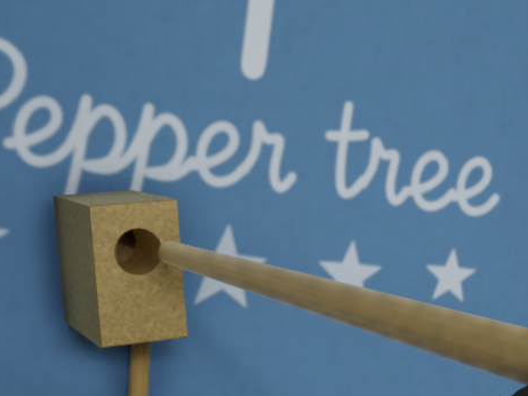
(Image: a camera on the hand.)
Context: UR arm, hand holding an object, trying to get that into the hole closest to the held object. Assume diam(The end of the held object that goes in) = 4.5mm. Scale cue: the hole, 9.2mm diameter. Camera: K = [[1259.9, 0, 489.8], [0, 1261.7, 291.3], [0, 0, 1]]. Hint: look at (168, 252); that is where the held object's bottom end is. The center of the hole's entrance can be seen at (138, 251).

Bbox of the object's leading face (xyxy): [157, 240, 179, 263]
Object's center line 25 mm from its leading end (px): (211, 264)
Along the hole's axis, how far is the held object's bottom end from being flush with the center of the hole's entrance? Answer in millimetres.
Can't tell exactly from nearly end-on: probably 10 to 36 mm. A look from the side would settle it.
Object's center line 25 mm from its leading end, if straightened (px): (205, 265)
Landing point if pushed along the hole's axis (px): (151, 246)
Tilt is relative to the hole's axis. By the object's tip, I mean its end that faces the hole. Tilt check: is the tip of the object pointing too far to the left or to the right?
left
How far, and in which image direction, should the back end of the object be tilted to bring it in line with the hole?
2.2° to the left
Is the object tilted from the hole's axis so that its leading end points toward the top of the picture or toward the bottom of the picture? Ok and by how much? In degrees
0.1° down
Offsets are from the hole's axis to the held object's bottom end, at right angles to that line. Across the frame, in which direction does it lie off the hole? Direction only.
right
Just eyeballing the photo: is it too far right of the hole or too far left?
It's too far right.
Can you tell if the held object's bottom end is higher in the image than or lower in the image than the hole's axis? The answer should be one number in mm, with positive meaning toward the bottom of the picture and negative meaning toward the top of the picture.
-1.0
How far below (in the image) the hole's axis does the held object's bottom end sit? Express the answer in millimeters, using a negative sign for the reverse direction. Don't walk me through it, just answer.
-1.0
